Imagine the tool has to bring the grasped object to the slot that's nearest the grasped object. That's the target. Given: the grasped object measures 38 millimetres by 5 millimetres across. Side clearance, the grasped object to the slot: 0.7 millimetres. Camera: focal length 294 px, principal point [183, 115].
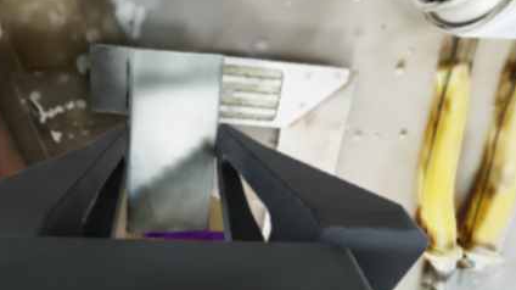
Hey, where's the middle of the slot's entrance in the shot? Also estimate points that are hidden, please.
[190, 234]

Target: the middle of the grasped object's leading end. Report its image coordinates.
[168, 229]

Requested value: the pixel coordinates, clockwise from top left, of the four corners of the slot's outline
[147, 229], [232, 232], [235, 240], [146, 237]

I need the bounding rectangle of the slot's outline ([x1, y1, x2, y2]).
[146, 229, 235, 240]

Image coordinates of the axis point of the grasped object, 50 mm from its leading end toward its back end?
[173, 124]

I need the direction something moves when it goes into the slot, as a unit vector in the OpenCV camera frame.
[-0.06, 0.98, 0.21]

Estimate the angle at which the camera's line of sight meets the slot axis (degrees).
56°

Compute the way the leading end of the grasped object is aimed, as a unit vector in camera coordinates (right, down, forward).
[-0.06, 0.97, 0.22]

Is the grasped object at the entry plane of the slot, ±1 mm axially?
Yes

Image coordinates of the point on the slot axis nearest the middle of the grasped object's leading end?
[190, 234]

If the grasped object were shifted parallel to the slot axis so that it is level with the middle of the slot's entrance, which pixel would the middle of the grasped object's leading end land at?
[168, 229]

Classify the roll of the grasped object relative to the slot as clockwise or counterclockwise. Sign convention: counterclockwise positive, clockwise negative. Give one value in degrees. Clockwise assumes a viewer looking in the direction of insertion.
6

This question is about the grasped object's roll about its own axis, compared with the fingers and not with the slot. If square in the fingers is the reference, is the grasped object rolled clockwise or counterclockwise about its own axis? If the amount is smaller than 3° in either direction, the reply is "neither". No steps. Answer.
Counterclockwise

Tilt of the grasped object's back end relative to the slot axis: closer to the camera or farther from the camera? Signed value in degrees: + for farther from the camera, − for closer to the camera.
-1

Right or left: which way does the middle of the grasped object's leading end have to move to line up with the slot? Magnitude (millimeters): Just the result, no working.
Right, 10.5 mm

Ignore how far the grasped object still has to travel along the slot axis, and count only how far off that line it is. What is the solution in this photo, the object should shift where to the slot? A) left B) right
B

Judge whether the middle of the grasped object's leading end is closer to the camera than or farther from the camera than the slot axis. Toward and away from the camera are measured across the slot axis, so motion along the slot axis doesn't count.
Farther

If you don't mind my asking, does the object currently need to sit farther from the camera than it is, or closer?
closer
